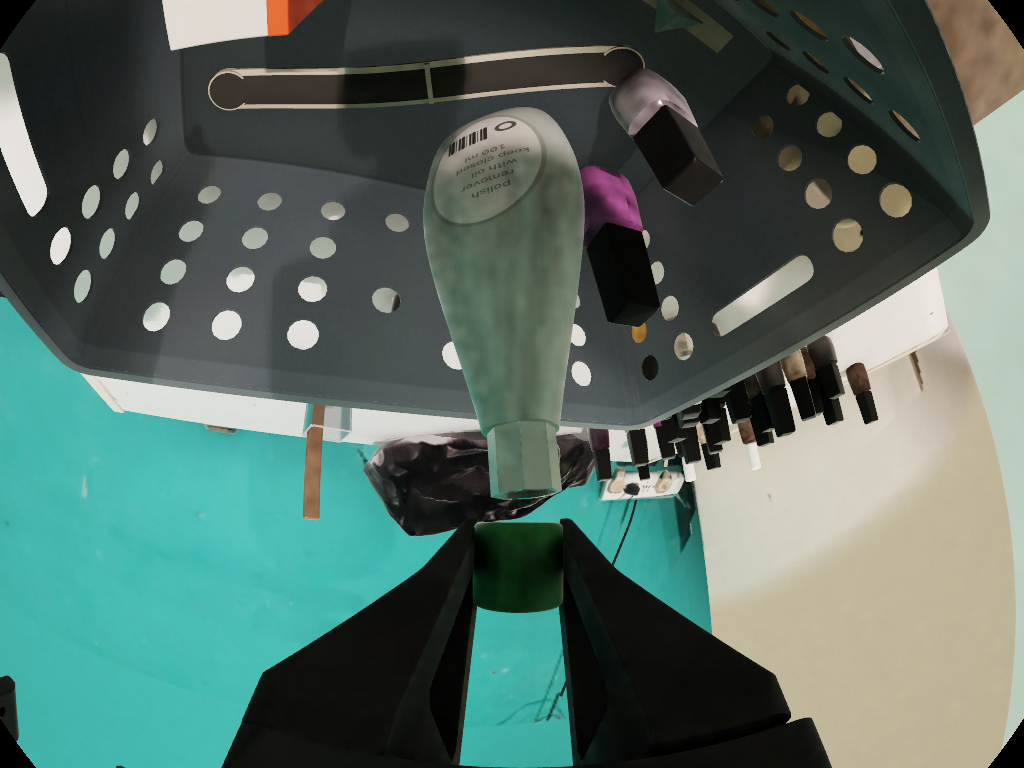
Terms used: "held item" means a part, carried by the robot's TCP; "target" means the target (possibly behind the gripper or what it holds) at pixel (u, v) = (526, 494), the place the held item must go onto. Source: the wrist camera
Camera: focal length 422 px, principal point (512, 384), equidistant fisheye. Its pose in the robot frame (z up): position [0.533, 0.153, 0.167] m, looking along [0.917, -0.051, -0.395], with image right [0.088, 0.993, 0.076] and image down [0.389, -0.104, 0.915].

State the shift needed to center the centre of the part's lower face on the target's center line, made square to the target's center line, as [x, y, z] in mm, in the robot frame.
[-2.4, 2.7, 0.0]
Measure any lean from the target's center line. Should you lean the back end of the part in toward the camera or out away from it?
toward
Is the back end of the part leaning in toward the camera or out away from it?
away
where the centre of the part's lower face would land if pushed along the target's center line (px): (516, 496)
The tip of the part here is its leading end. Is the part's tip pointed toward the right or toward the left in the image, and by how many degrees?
Toward the right, 5°
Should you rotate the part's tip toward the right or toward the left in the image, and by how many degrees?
Toward the left, 5°
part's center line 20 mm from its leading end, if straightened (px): (524, 598)
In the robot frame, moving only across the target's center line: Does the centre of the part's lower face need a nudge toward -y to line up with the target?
no
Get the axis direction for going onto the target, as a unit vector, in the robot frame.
[0.00, 0.00, -1.00]
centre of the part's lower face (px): (518, 522)
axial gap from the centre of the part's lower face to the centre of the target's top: 6.8 mm
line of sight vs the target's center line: 82°
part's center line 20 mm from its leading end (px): (517, 598)
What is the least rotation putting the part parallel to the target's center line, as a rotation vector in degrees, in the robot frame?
[-5, -4, 0]
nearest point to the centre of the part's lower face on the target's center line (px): (528, 520)
